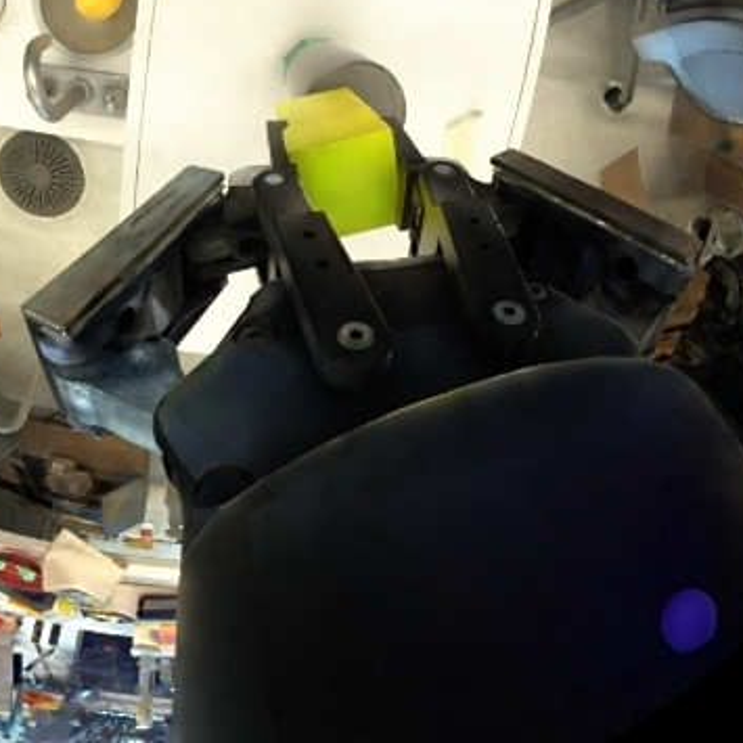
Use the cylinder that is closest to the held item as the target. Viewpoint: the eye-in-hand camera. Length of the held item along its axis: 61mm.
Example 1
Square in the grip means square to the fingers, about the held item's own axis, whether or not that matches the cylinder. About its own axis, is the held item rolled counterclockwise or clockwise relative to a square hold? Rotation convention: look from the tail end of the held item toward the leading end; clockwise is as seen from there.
counterclockwise
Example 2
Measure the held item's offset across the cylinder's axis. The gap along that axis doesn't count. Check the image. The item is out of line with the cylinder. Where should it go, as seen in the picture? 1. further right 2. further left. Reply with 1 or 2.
1
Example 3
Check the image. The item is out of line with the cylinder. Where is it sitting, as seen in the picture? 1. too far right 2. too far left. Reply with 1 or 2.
2
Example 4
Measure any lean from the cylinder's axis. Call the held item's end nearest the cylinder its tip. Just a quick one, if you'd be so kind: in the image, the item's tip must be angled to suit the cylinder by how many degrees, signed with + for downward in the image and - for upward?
-2°
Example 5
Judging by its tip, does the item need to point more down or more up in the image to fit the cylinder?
up
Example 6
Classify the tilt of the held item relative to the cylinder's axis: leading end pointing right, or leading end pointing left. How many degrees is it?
right, 1°
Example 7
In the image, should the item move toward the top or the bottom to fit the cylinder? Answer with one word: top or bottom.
top
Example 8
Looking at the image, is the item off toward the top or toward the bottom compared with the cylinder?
It's off toward the bottom of the image.
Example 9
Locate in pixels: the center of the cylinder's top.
(356, 116)
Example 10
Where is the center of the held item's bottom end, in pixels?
(317, 131)
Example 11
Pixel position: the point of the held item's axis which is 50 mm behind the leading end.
(342, 176)
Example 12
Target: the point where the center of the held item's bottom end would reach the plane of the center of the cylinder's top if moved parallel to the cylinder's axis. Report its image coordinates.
(316, 128)
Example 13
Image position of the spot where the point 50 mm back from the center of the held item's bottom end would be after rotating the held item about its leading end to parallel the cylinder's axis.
(345, 181)
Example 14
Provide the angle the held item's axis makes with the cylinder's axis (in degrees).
2°
